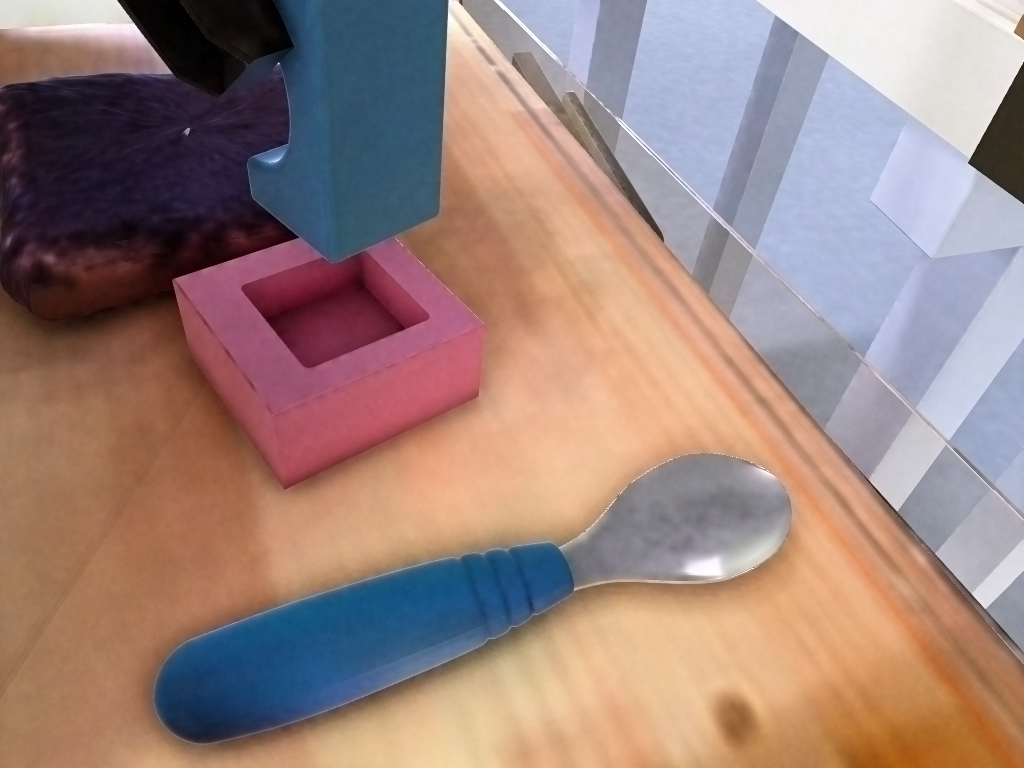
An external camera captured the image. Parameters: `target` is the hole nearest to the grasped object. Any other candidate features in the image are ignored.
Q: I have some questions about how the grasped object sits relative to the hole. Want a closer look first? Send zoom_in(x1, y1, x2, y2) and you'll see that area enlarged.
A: zoom_in(80, 0, 620, 540)
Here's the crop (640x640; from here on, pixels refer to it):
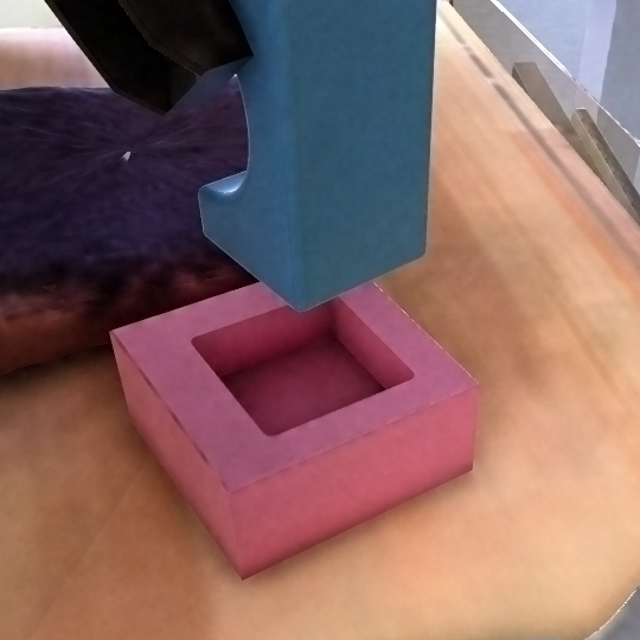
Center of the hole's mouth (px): (302, 358)
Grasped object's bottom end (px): (315, 247)
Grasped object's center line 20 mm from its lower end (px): (310, 149)
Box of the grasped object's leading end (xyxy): [201, 186, 429, 318]
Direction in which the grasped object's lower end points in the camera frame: [-0.10, 0.69, 0.72]
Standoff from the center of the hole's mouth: 24 mm
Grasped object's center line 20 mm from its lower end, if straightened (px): (310, 148)

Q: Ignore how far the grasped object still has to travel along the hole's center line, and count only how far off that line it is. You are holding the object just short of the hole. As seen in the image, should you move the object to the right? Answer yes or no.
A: No

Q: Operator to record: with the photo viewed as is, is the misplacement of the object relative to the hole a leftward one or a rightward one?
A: Rightward

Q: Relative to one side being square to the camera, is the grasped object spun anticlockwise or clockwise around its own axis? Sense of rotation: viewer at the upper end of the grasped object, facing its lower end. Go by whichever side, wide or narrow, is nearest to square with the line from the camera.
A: Anticlockwise

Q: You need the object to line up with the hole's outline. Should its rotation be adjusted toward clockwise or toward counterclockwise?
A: It should be adjusted toward clockwise.

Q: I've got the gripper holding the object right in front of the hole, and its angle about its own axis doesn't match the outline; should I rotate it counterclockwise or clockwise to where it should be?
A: Rotate it 7° clockwise.

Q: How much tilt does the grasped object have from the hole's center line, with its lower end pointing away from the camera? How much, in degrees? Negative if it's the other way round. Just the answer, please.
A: 1

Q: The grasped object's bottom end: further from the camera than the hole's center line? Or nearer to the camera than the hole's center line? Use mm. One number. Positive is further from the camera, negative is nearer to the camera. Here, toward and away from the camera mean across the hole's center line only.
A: 3

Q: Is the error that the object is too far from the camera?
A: Yes
